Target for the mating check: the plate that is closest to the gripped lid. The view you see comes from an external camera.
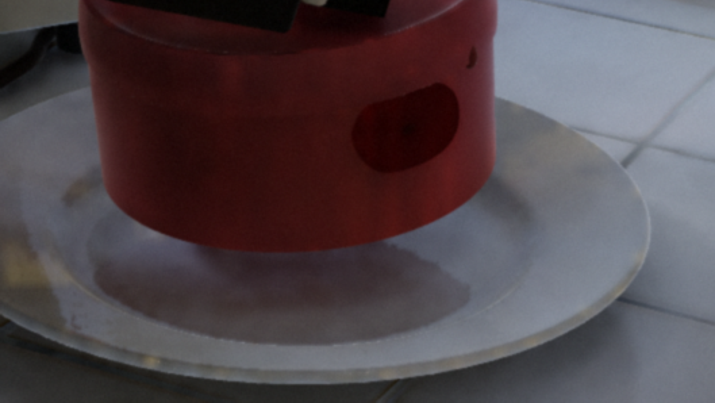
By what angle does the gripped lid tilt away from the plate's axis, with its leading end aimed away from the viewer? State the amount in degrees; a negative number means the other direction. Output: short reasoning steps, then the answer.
If it were straight, the gripped lid would be seen about 66° from end-on
It's seen about 63° from end-on
Its rear end leans 66 - 63 = 3° toward the viewer, so its leading end points away from the viewer
Answer: +3

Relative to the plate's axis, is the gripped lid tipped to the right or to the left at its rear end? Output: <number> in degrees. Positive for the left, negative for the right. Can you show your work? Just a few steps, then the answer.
Leading end at (300, 157)
30 mm back along its center line: (294, 67)
If it were straight, that would be at (303, 65)
The difference has a component of 8.8 px to the left
At about 3.4 px/mm, that's 8.8 / 3.4 = 2.6 mm
Its rear end leans asin(2.6 / 30) = 5° that way, so its leading end points to the right
Answer: +5

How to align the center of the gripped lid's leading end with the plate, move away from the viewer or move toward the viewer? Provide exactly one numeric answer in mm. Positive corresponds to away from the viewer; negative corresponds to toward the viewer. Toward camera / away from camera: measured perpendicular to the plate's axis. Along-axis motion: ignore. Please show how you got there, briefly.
Leading end at (300, 157), plate at (292, 198)
Gap along the axis ≈ 7.4 mm
Pushed straight in, it lands at (300, 179)
Its miss has a component of 19.1 px away from the viewer
Scale that way ≈ 1.43 px/mm
Offset = 19.1 / 1.43 = 13.4 mm
Answer: -13.4

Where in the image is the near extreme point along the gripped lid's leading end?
(299, 254)

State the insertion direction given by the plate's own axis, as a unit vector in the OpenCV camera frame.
[-0.06, 0.92, 0.39]

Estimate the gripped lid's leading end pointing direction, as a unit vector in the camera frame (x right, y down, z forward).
[0.02, 0.90, 0.44]

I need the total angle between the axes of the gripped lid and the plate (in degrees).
6
